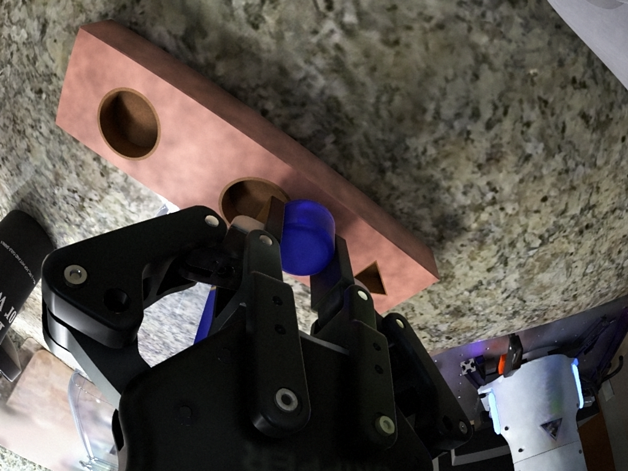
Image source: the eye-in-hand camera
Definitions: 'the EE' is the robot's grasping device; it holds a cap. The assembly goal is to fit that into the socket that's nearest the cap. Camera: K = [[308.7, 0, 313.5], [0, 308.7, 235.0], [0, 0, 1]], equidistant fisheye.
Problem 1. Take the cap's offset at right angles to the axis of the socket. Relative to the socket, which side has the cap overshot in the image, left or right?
Right
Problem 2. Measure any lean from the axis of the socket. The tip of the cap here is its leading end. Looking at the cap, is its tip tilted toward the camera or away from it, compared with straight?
away
